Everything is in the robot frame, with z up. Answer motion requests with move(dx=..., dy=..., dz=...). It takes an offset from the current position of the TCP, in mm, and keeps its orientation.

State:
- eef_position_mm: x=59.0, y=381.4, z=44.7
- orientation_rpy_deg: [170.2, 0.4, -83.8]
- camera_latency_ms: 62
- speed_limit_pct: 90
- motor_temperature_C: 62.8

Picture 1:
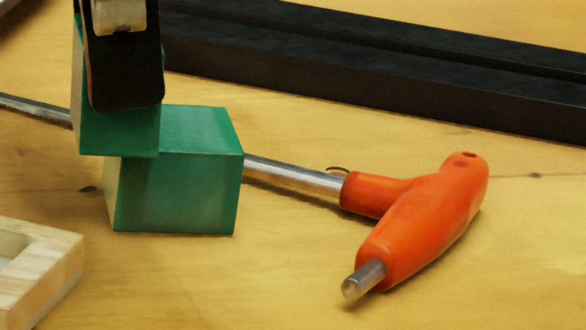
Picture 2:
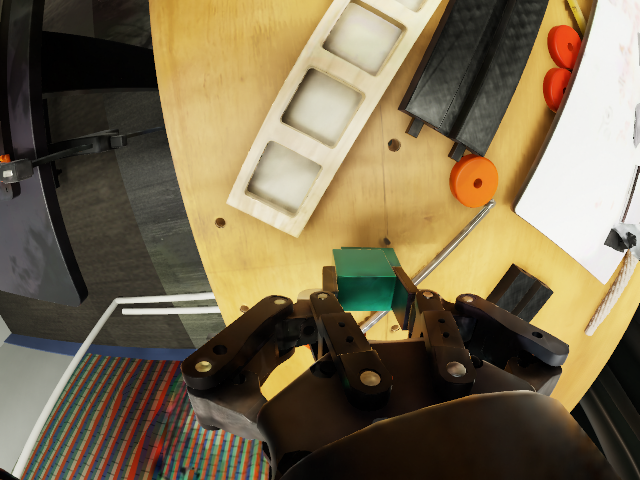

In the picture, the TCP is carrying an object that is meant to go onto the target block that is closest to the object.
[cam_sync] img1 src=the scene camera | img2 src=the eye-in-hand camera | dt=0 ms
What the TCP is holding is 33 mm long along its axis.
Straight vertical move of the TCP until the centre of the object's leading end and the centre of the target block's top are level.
move(dx=0.0, dy=0.0, dz=-0.4)
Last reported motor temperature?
62.8 C
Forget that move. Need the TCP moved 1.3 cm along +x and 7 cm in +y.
move(dx=13.0, dy=70.0, dz=0.0)
